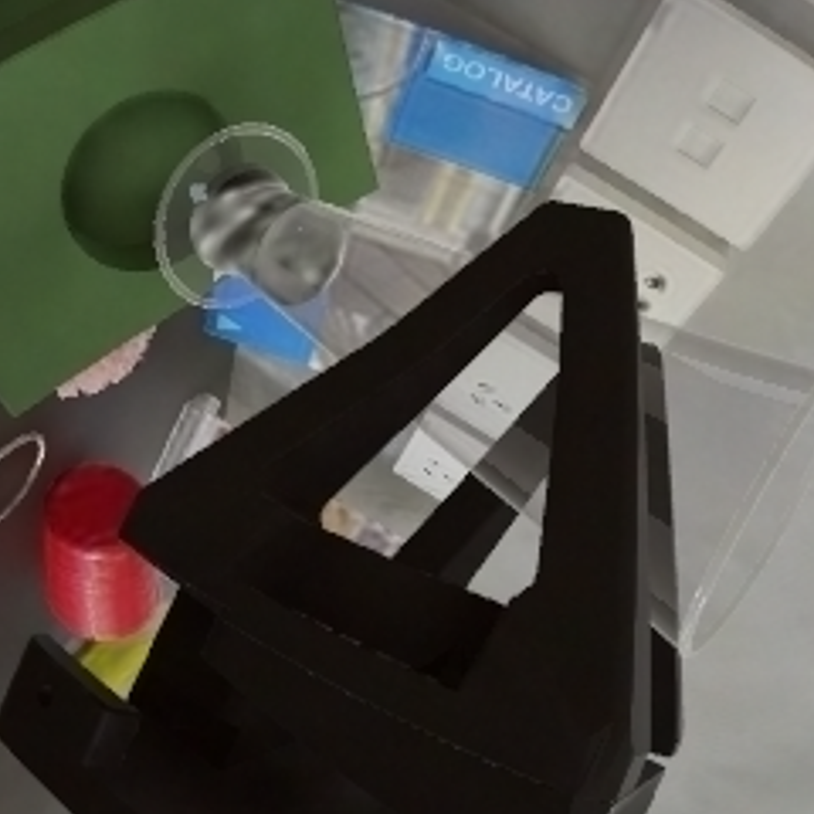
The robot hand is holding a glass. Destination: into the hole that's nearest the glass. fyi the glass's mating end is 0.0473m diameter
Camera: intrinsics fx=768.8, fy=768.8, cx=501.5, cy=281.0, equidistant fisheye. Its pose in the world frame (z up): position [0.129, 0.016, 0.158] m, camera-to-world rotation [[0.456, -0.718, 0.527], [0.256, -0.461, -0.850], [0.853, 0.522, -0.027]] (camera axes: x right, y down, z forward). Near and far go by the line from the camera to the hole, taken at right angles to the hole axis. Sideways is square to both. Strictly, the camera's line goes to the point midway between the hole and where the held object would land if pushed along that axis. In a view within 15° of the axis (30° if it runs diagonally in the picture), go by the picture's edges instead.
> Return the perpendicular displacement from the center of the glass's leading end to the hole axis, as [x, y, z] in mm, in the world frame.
[-11.5, 7.5, -8.7]
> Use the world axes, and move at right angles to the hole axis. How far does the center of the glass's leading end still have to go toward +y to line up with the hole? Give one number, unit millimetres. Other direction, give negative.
7.5
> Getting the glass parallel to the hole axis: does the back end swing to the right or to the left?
Left
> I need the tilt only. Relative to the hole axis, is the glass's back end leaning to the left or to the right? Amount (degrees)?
Right, 9.2 degrees
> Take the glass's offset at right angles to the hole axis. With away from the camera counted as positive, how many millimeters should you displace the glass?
-12.5 mm
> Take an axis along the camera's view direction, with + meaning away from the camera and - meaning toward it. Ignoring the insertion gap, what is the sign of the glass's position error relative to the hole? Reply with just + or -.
+
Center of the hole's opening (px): [155, 184]
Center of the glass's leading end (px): [239, 217]
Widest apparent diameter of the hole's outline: 197 px
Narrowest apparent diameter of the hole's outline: 165 px
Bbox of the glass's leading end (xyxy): [153, 122, 316, 307]
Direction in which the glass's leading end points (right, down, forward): [-0.75, -0.36, 0.55]
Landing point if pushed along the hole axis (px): [211, 188]
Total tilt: 9.3 degrees
